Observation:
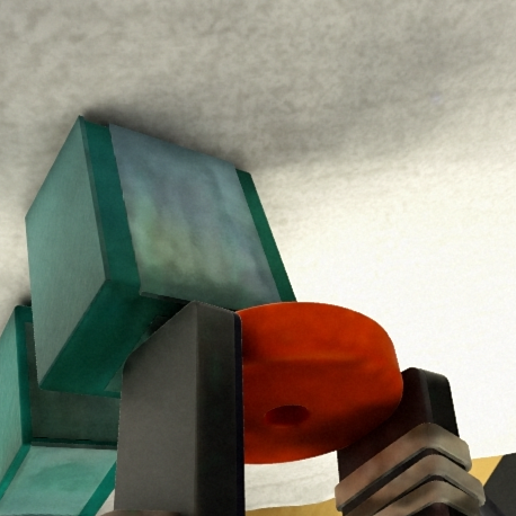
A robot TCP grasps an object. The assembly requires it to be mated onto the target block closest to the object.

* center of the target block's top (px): [177, 358]
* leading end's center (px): [279, 363]
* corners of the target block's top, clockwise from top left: [110, 283], [308, 323], [229, 416], [38, 395]
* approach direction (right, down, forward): [-0.28, -0.71, 0.65]
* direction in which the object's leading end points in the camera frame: [-0.15, -0.78, 0.61]
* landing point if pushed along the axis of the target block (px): [270, 336]
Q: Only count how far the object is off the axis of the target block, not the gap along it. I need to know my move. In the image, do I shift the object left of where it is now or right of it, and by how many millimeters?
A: Left of it, 15.1 mm
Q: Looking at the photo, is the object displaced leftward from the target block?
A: No
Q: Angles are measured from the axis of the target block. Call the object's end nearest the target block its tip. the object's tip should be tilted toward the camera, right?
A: no
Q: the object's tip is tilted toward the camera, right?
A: yes
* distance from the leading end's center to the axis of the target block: 15.1 mm
